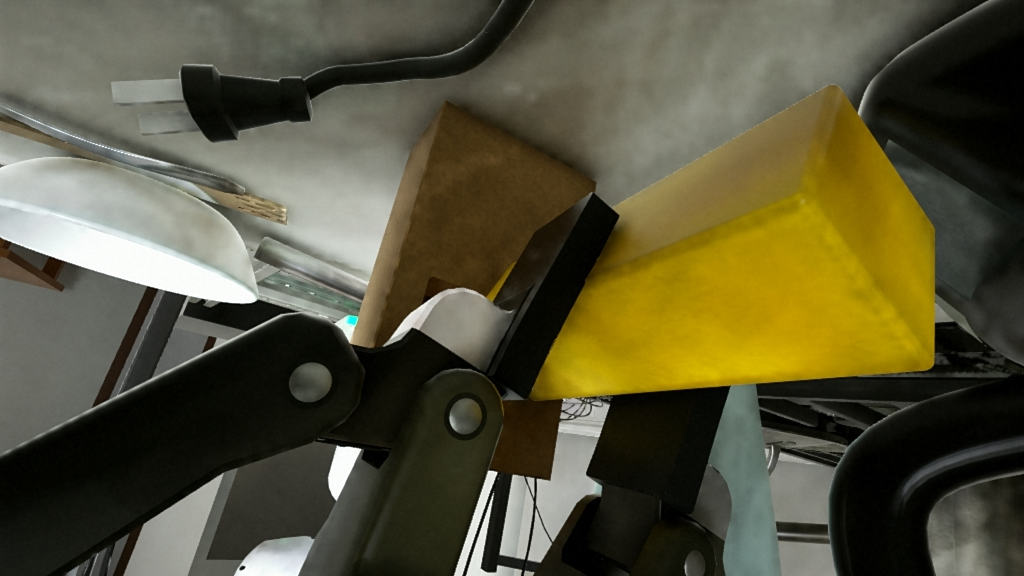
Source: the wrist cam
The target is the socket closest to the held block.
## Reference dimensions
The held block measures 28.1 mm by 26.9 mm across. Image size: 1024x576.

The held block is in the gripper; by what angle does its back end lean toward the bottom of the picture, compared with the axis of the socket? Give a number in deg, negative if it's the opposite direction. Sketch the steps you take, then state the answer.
Leading end at [522, 330]
50 mm back along its center line: [669, 283]
If it were straight, that would be at [665, 301]
The difference has a component of 17.5 px toward the top of the picture
At about 5.57 px/mm, that's 17.5 / 5.57 = 3.1 mm
Its back end leans asin(3.1 / 50) = 4° that way, so its leading end points toward the bottom of the picture
=> -4
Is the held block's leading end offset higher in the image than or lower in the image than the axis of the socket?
Higher
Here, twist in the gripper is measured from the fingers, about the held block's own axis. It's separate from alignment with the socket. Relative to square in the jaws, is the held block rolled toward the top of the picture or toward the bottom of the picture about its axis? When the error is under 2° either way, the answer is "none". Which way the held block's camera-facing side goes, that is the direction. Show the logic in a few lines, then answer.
Across its leading end, its midline runs from [485, 296] to [556, 363]
Square in the fingers, that would run from [483, 300] to [558, 359]
So it's rolled about 6° toward the top of the picture
=> Up
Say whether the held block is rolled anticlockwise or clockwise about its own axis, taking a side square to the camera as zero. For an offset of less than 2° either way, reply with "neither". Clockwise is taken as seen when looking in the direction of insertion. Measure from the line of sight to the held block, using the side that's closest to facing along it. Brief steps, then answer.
Across its leading end, its midline runs from [485, 296] to [556, 363]
Square to the camera, that would run from [506, 282] to [537, 380]
So it's rolled about 33° anticlockwise
=> Anticlockwise
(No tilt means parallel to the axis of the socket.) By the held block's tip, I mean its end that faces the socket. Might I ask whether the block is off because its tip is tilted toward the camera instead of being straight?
Yes
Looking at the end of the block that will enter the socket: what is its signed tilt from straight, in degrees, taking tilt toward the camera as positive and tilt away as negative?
3°
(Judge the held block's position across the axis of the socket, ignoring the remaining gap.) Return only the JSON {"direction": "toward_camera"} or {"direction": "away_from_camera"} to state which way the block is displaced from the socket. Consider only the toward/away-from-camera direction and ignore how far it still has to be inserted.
{"direction": "away_from_camera"}
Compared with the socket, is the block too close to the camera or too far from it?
Too far
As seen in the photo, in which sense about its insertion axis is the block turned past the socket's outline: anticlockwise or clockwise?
clockwise
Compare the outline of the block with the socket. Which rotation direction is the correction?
Counterclockwise
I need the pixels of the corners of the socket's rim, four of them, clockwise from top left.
[429, 274], [526, 309], [506, 412], [399, 386]
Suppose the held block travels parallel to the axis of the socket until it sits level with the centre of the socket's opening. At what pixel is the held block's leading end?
[508, 333]
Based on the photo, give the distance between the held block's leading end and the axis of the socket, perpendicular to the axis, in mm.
12.9 mm
